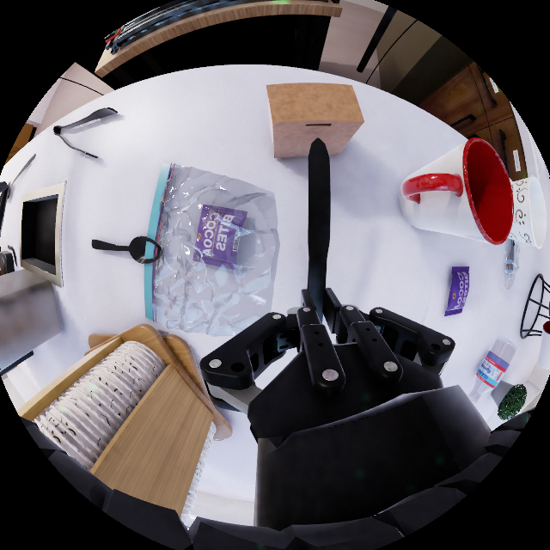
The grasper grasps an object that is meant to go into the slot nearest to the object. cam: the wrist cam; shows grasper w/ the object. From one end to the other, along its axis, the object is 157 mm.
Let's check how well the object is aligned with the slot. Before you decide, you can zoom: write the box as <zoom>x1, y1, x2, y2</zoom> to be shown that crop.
<zoom>250, 120, 360, 230</zoom>
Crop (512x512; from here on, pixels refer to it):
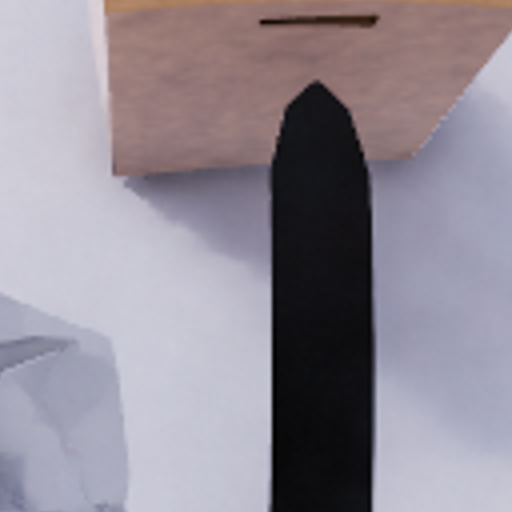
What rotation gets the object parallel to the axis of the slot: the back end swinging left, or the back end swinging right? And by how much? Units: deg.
right, 9°
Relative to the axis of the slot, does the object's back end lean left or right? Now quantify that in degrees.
left, 9°
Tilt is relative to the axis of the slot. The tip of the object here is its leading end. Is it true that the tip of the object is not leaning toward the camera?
No
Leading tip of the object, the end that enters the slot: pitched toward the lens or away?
Toward the lens
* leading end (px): (316, 81)
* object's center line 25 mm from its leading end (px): (320, 230)
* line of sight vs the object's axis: 72°
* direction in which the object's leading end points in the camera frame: [-0.02, -0.93, -0.36]
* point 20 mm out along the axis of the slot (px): (341, 128)
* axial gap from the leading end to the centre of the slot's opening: 11 mm
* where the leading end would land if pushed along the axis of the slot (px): (304, 23)
